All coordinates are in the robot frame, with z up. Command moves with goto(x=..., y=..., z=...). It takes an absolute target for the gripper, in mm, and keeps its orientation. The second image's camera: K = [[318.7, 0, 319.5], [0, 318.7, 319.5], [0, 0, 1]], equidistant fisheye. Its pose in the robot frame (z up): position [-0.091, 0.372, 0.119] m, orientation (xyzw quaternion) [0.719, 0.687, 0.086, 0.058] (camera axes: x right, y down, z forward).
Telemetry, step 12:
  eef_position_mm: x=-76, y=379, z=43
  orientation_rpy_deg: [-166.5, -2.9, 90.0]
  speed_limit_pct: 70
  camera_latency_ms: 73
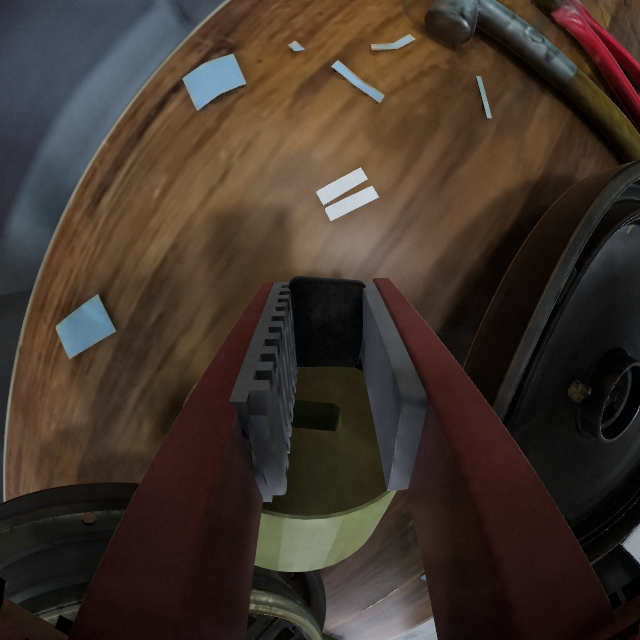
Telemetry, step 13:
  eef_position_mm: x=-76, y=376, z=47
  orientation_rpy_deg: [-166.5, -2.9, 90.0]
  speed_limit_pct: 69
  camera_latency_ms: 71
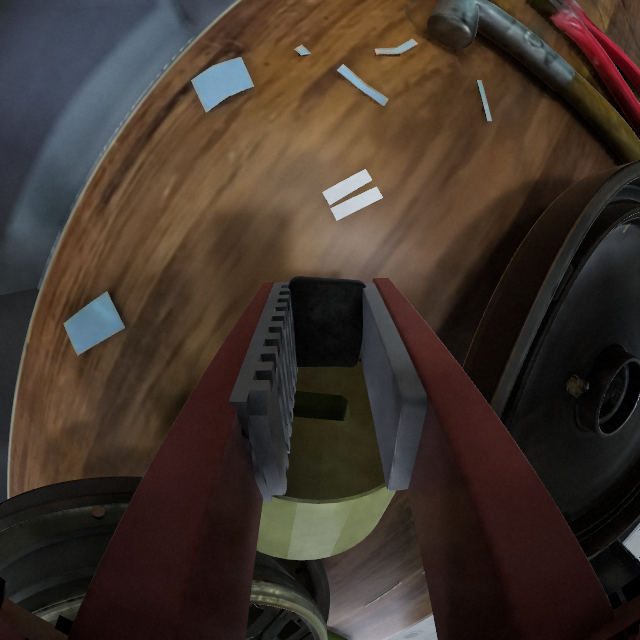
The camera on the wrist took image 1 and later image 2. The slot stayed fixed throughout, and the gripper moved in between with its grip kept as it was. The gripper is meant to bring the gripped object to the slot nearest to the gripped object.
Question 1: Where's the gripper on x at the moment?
-76
